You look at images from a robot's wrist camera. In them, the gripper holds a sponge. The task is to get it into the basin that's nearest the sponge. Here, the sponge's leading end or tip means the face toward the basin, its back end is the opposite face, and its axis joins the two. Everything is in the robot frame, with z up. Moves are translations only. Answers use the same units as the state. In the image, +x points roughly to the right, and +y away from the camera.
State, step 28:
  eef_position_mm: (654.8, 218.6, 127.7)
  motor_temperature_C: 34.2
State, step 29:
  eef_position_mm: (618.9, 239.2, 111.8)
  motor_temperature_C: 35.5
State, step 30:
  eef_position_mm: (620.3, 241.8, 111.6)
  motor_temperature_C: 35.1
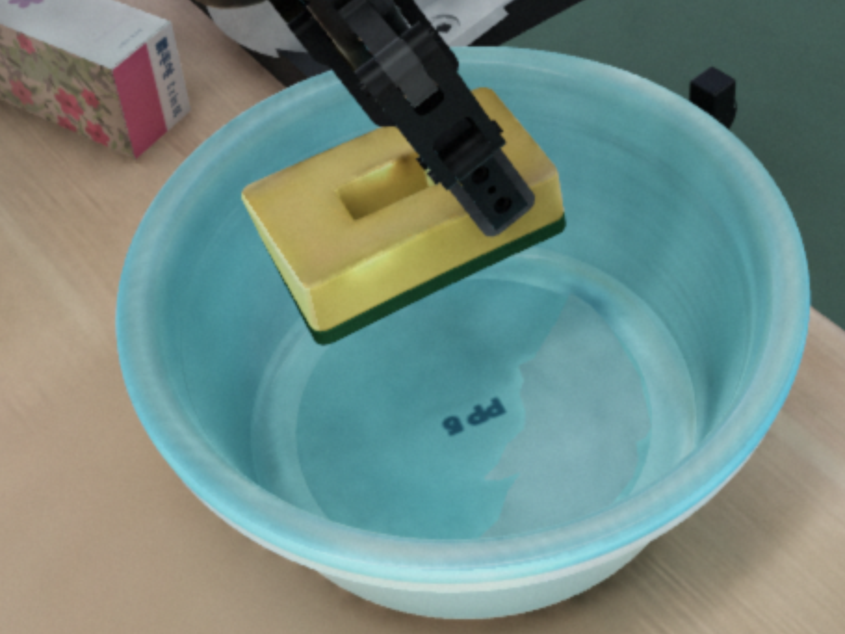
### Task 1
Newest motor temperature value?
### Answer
35.1 C
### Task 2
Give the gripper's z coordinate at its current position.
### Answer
111.6
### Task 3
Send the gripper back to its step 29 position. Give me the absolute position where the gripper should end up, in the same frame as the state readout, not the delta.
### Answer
(618.9, 239.2, 111.8)
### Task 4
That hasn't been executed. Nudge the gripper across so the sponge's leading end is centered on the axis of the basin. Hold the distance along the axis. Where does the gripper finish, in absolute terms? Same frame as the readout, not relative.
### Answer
(636.6, 229.6, 111.6)
